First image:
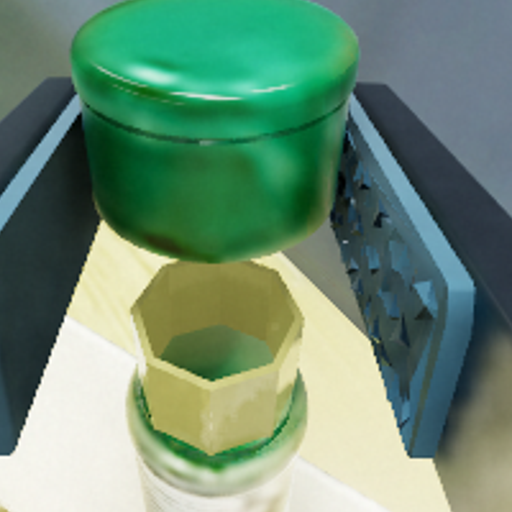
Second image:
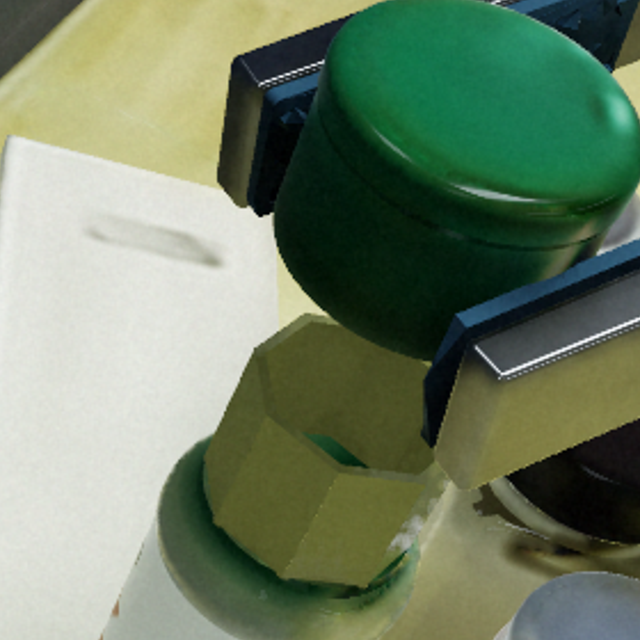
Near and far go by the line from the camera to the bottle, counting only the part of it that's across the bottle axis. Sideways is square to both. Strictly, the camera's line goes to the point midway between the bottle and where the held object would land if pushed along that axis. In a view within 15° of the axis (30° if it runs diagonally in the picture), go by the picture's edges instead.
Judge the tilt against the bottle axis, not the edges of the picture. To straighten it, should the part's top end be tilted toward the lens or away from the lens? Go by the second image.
Away from the lens, 3 degrees.
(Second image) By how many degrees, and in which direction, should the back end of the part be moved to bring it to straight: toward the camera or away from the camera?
3°, away from the camera
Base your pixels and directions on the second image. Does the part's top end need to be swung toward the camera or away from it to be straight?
The top end needs to be swung away from the camera.
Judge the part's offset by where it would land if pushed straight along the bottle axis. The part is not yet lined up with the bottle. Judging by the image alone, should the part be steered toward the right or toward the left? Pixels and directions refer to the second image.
Toward the right
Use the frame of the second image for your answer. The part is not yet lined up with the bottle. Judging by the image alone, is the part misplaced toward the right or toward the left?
Toward the left
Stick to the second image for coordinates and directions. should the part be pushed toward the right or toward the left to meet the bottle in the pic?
toward the right
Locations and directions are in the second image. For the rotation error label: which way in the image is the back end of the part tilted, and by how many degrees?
Left, 2°
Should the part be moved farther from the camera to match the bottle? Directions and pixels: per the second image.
Yes
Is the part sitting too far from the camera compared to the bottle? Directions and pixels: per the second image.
No
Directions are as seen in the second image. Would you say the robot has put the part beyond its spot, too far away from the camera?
No
